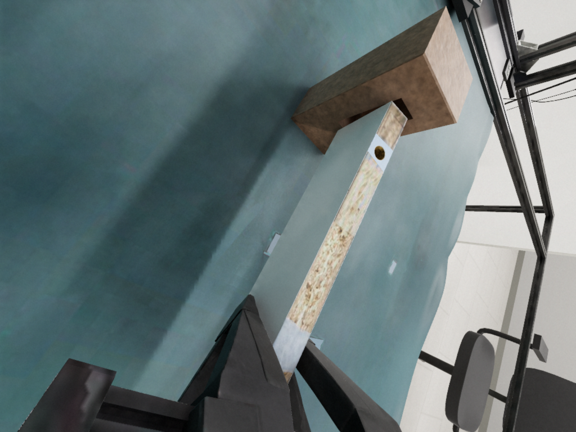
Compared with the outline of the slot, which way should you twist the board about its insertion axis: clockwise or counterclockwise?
Twist it clockwise.
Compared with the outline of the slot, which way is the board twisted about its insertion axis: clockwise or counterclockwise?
It's twisted counterclockwise.
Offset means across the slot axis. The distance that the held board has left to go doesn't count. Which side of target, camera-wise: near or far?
Near.
